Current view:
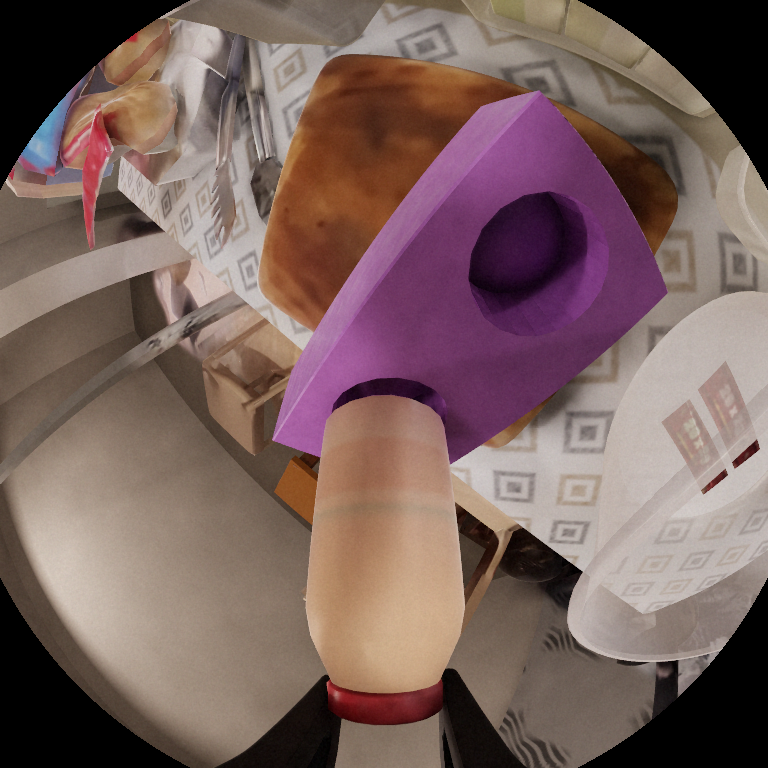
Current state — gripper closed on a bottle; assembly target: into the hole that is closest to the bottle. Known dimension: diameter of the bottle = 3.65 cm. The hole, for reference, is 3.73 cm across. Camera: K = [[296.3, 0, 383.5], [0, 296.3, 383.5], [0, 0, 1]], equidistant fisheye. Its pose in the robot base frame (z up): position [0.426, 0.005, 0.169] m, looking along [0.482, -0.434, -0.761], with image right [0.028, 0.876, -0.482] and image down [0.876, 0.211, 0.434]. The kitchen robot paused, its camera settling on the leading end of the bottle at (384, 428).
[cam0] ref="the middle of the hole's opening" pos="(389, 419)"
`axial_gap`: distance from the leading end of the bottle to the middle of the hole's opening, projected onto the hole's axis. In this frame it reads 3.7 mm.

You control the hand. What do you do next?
Shift the bottle 1.8 mm right. Then guide it straight in.

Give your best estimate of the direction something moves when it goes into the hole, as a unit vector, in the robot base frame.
[-0.29, -0.46, -0.84]

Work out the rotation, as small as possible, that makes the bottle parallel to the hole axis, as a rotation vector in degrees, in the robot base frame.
[0, -1, 1]

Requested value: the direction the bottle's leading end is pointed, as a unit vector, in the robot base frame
[-0.30, -0.45, -0.84]

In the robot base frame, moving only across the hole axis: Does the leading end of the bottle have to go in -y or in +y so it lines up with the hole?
+y

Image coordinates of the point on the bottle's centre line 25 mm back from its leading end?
(384, 503)

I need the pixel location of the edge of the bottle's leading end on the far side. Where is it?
(385, 455)

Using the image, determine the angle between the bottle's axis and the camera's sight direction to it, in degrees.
55°

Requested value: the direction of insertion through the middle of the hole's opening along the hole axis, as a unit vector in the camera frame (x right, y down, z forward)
[-0.01, -0.71, 0.70]

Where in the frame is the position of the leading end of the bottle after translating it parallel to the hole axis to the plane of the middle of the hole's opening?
(384, 419)

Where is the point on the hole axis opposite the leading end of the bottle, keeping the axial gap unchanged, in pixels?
(389, 428)

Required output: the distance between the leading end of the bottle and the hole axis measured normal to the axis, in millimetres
1.8 mm
